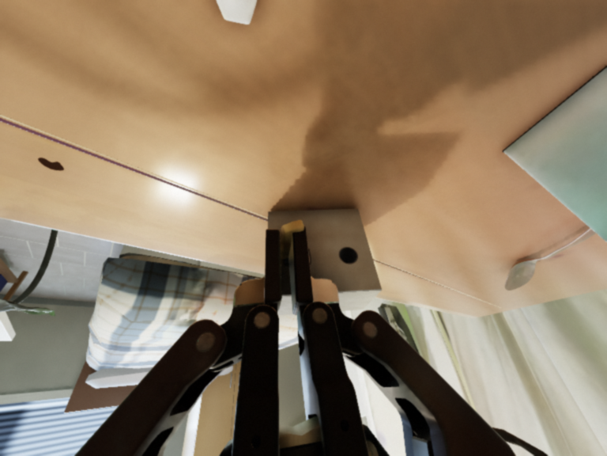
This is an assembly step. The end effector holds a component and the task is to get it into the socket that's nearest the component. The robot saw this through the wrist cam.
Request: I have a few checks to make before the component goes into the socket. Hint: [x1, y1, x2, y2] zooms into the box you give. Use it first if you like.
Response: [240, 200, 340, 300]
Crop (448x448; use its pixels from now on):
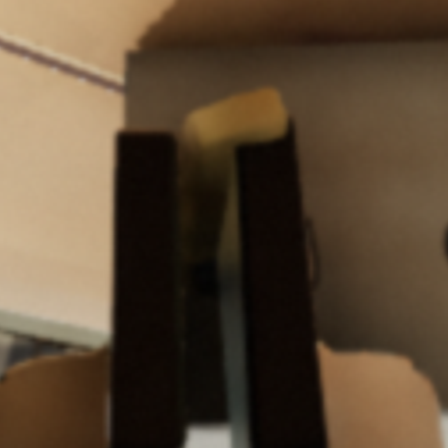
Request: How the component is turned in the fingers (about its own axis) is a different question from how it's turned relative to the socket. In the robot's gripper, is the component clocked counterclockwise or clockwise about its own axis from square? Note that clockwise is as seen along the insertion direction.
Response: Counterclockwise
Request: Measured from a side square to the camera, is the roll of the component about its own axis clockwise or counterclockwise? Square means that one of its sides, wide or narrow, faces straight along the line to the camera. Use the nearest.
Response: Counterclockwise
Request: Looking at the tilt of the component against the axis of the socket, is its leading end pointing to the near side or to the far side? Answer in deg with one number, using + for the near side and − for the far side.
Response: 4
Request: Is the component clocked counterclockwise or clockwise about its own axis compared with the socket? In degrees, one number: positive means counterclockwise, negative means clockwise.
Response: 18
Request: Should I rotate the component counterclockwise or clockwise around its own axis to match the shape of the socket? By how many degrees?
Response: 18 degrees clockwise
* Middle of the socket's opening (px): (252, 258)
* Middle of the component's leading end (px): (214, 246)
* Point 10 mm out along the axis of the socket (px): (253, 219)
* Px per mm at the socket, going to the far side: 6.9
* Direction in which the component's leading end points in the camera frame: [-0.15, 0.63, 0.76]
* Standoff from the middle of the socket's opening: 2 mm
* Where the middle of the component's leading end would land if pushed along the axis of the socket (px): (214, 252)
